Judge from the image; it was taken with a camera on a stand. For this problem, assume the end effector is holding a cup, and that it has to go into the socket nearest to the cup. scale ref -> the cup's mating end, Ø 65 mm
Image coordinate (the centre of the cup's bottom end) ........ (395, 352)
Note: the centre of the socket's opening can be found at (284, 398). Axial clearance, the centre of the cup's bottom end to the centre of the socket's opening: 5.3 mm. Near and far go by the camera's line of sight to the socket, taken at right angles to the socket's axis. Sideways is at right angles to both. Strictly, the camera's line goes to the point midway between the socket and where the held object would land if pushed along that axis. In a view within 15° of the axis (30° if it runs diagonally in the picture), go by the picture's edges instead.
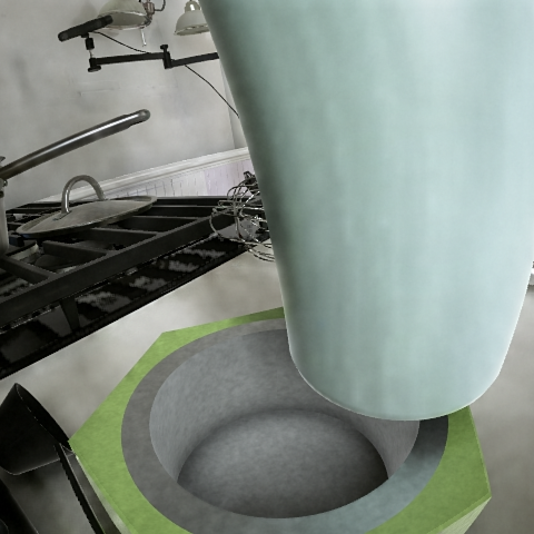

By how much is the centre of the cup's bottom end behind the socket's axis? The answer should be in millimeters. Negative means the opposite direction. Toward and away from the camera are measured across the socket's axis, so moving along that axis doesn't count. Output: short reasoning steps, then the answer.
Lower end at (395, 352), socket at (284, 398)
Gap along the axis ≈ 5.3 mm
Pushed straight in, it lands at (393, 368)
Its miss has a component of 36.7 px away from the viewer
Scale that way ≈ 2.46 px/mm
Offset = 36.7 / 2.46 = 14.9 mm
So: 14.9
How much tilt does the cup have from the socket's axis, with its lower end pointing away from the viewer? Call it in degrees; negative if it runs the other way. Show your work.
Lower end at (395, 352)
50 mm back along its center line: (399, 153)
If it were straight, that would be at (405, 154)
The difference has a component of 2.2 px away from the viewer
At about 0.79 px/mm, that's 2.2 / 0.79 = 2.8 mm
Its top leans asin(2.8 / 50) = 3° that way, so its lower end points toward the viewer
So: -3
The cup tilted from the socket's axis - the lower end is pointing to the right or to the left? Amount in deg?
1° right
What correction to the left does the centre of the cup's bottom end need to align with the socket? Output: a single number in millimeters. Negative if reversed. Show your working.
Lower end at (395, 352), socket at (284, 398)
Gap along the axis ≈ 5.3 mm
Pushed straight in, it lands at (393, 368)
Its miss has a component of 105.4 px to the right
Scale that way ≈ 3.74 px/mm
Offset = 105.4 / 3.74 = 28.2 mm
So: 28.2
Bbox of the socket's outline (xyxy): [149, 328, 419, 517]
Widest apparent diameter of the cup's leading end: 201 px
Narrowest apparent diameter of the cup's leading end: 116 px
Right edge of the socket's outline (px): (419, 406)
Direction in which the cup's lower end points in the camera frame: [0.16, 0.95, 0.27]
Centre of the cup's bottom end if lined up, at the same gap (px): (284, 382)
